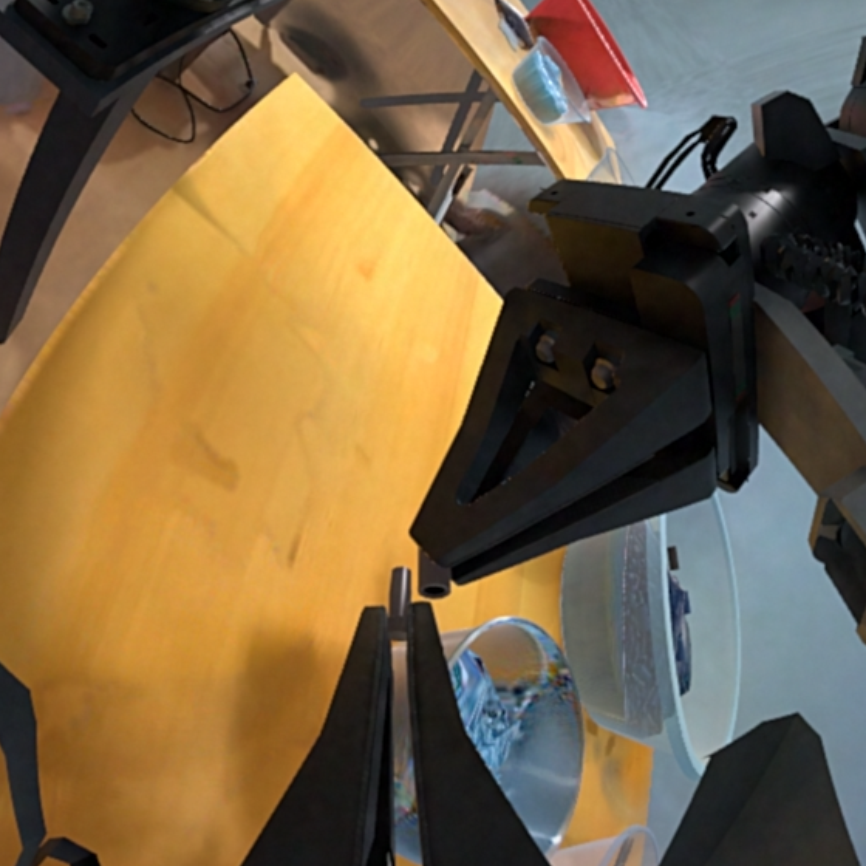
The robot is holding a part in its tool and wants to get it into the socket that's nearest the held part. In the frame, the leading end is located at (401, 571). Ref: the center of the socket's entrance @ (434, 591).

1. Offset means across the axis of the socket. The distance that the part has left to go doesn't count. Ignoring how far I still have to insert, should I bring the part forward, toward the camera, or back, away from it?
I should bring it back.

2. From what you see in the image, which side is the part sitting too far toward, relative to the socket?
The left

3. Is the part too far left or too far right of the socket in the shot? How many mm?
Left, 8.0 mm
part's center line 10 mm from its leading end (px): (399, 611)
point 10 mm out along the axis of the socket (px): (434, 627)
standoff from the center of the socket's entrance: 3.2 mm
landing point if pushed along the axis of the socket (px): (402, 559)
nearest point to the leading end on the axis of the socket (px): (434, 602)
